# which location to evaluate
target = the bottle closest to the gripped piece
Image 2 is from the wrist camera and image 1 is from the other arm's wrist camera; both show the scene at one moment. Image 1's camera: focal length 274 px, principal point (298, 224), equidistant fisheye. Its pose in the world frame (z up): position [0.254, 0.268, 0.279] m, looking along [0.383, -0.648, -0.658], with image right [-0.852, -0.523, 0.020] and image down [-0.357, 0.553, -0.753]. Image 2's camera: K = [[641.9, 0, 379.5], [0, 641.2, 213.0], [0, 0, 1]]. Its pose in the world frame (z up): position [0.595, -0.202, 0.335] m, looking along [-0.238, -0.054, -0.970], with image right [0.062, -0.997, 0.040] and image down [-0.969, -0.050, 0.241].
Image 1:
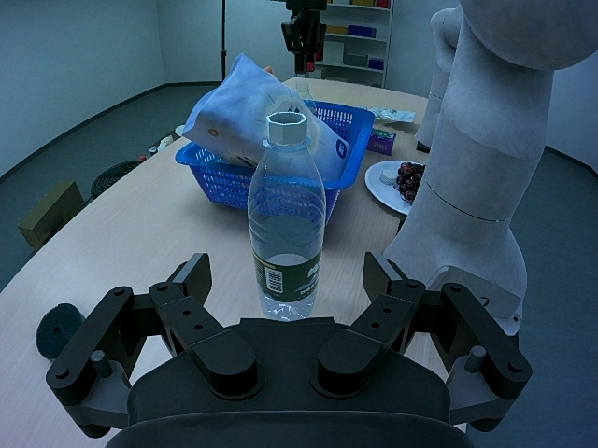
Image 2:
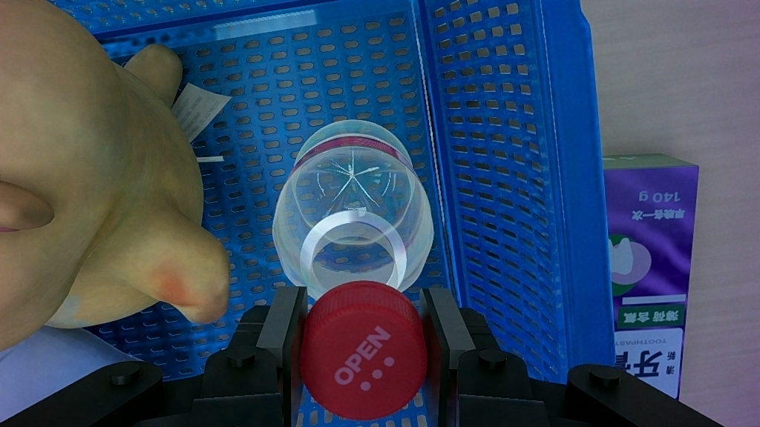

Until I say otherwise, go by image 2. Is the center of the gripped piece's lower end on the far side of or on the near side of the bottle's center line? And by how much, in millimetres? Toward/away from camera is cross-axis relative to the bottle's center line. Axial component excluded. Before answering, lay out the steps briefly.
Image 2: leading end at (363, 337), bottle at (353, 262)
Image 1: leading end at (305, 69), bottle at (302, 89)
Let g be the gap along the axis, d the offset away from image 2's camera, and s the offset to the right in image 2
s ≈ 2.3 mm
In image 2 it looks 17.8 mm out along the axis: 0.31 g + 0.95 d - 0.02 s = 17.8
In image 1 it looks 39.7 mm out along the axis: 0.97 g - 0.1 d + 0.2 s = 39.7
Solving: g = 41.0 mm, d = 5.4 mm
=> far side, 5.4 mm
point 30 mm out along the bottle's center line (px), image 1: (302, 75)
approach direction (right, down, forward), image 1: [-0.02, 0.75, 0.66]
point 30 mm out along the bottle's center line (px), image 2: (353, 299)
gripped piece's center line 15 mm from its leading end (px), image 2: (363, 366)
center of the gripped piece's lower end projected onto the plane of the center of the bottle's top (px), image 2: (361, 279)
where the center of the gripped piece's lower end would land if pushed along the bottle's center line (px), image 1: (305, 89)
